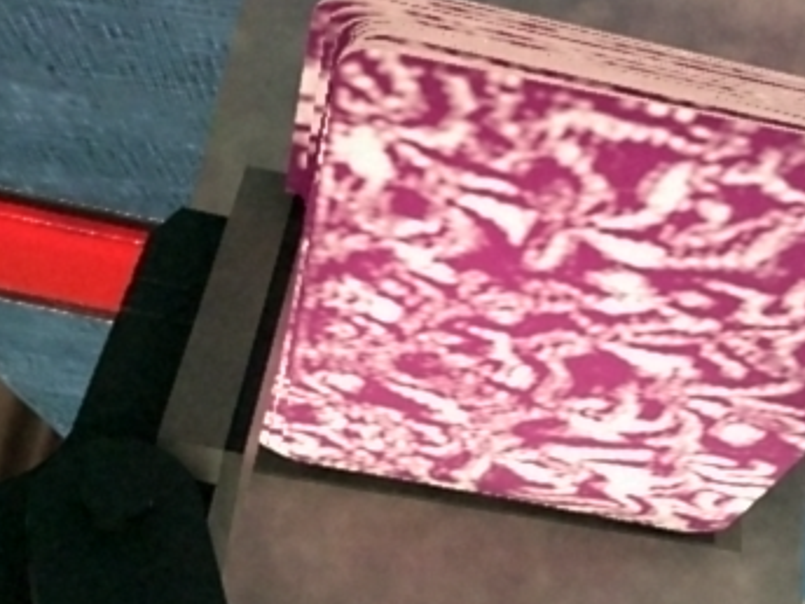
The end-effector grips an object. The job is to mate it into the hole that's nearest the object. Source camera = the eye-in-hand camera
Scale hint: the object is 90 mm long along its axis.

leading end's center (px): (481, 473)
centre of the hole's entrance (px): (477, 472)
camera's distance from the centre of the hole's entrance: 18.7 cm
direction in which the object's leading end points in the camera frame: [-0.18, 0.47, 0.86]
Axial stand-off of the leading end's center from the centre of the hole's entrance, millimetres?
Unclear when looking along the axis: about 0 to 17 mm. A look from the side would settle it.
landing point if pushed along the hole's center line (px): (479, 476)
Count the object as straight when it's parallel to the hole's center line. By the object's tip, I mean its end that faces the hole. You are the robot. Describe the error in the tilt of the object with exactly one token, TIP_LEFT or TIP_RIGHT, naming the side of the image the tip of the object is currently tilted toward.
TIP_LEFT
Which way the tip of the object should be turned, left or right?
It should be turned to the right.
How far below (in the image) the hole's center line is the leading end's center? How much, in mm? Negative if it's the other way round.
0.5
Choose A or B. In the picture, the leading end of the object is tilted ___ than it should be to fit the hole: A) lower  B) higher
A
